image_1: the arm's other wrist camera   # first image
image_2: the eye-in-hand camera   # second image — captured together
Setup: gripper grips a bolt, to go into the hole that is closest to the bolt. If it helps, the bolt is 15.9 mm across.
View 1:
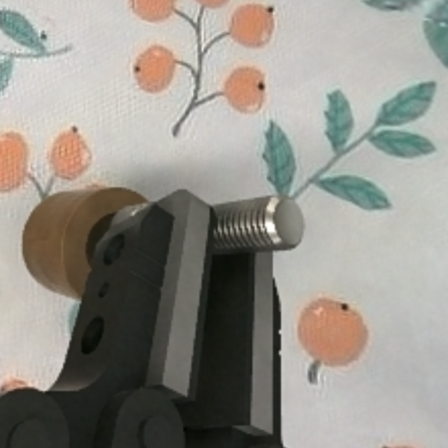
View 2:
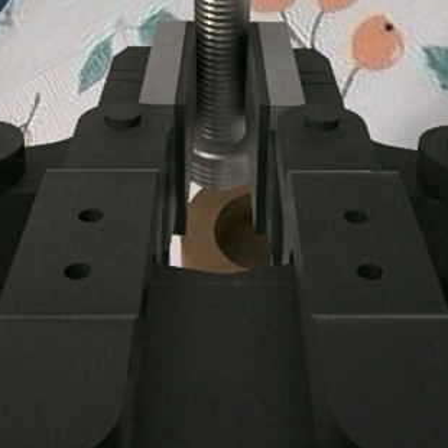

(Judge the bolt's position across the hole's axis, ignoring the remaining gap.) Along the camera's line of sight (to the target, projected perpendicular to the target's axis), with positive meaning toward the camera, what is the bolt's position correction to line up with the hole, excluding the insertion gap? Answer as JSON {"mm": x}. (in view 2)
{"mm": -1}

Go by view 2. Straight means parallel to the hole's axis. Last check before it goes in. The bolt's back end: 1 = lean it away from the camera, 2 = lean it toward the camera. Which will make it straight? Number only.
2

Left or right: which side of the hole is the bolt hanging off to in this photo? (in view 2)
left

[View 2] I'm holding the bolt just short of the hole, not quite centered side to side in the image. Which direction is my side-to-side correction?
Rightward.
